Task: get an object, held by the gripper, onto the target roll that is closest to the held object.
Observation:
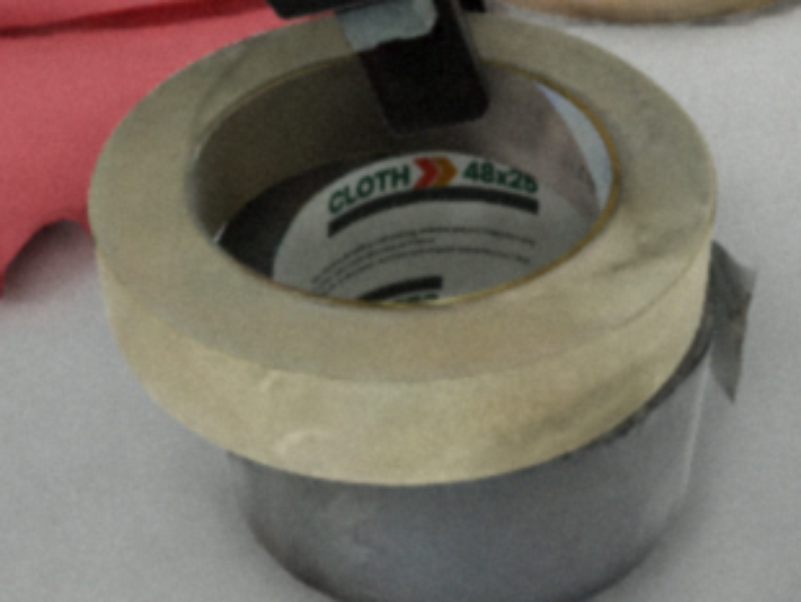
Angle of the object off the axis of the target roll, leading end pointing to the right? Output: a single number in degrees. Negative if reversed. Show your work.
Leading end at [404, 266]
20 mm back along its center line: [402, 184]
If it were straight, that would be at [403, 189]
The difference has a component of 0.9 px to the left
At about 5.31 px/mm, that's 0.9 / 5.31 = 0.2 mm
Its rear end leans asin(0.2 / 20) = 1° that way, so its leading end points to the right
So: 1

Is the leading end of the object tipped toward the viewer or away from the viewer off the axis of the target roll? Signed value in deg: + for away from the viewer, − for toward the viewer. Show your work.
If it were straight, the object would be seen about 46° from end-on
It's seen about 50° from end-on
Its rear end leans 50 - 46 = 4° away from the viewer, so its leading end points toward the viewer
So: -4

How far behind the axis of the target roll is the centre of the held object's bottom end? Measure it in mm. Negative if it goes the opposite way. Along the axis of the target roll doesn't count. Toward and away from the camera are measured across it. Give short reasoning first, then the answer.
Leading end at [404, 266], target roll at [460, 269]
Gap along the axis ≈ 5.5 mm
Pushed straight on, it lands at [404, 286]
Its miss has a component of 17.3 px toward the viewer
Scale that way ≈ 3.49 px/mm
Offset = 17.3 / 3.49 = 5.0 mm
So: -5.0
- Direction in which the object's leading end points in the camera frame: [0.02, 0.78, 0.62]
